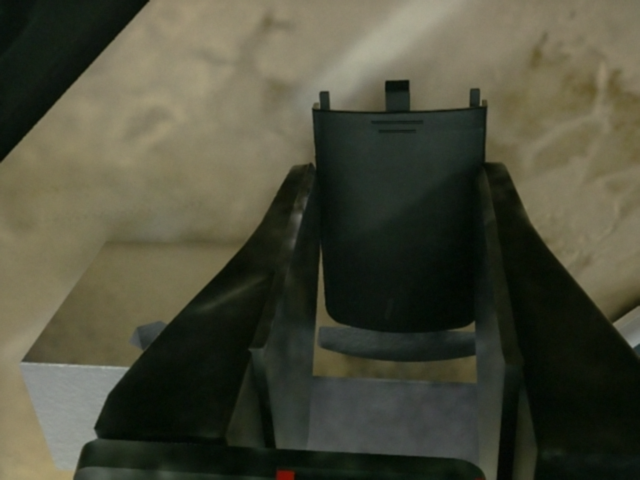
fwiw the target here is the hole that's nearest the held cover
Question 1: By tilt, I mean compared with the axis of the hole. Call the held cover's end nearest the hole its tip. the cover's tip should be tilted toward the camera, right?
no

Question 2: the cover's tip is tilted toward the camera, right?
yes

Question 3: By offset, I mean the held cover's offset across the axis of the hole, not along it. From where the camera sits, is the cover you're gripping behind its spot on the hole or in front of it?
Behind

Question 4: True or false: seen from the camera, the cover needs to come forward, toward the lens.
True
